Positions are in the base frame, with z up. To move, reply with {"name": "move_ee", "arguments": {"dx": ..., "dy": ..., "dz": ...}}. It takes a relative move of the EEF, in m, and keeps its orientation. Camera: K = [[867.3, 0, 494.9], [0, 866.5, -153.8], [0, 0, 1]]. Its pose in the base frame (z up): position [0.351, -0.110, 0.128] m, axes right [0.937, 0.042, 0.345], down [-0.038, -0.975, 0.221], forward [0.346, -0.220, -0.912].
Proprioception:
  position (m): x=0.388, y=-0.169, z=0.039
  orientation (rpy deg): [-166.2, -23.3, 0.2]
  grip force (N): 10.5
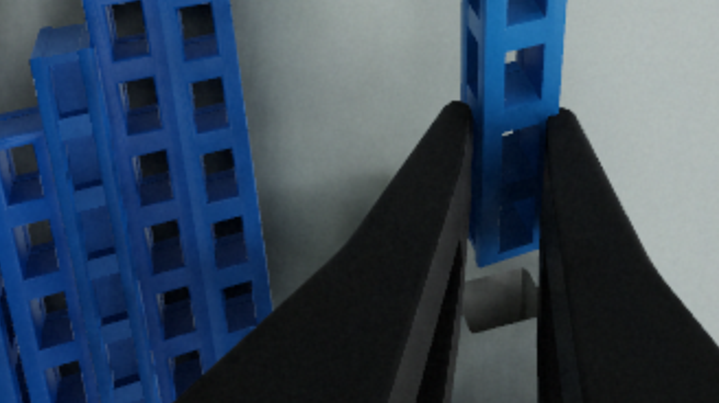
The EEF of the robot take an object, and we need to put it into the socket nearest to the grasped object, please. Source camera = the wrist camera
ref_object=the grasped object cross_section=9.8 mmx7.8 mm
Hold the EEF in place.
{"name": "move_ee", "arguments": {"dx": 0.000, "dy": 0.000, "dz": 0.000}}
